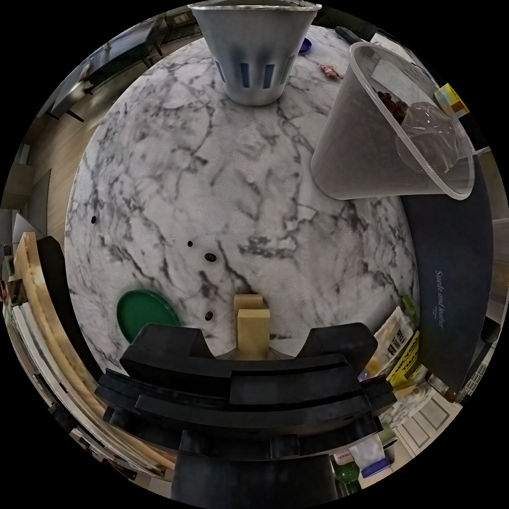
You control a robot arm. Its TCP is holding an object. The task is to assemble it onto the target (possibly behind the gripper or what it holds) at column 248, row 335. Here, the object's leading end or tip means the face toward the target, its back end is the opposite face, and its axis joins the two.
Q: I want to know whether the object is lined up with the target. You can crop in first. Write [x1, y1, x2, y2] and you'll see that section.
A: [200, 260, 330, 390]
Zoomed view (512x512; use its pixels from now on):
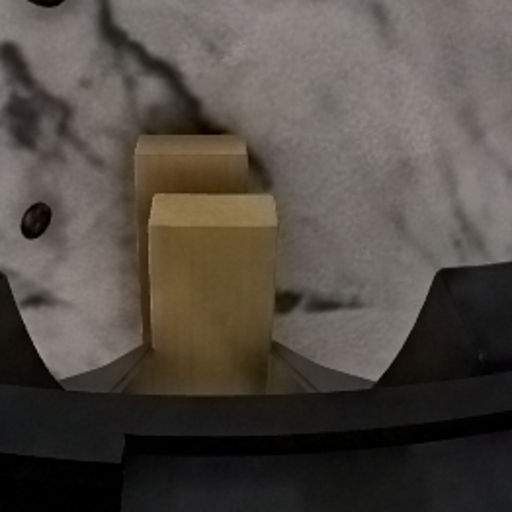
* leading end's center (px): (211, 333)
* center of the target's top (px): (192, 298)
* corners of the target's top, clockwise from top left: (132, 152), (249, 152), (244, 414), (144, 414)
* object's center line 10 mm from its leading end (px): (211, 360)
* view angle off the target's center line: 31 deg
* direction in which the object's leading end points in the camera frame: [0.00, -0.14, 0.99]
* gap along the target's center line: 7.0 mm
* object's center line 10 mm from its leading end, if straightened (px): (212, 358)
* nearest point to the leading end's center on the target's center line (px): (192, 314)
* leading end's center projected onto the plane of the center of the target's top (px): (211, 317)
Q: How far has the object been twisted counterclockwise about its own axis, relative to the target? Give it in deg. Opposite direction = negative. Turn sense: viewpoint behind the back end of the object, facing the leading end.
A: -1
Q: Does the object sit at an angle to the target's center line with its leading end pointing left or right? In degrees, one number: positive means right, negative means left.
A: +1
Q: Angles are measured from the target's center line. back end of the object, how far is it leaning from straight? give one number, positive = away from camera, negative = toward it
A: +3°
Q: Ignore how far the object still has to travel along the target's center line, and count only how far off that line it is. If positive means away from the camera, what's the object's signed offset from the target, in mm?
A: +5.5 mm
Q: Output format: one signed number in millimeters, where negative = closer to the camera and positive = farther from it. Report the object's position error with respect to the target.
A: 5.5
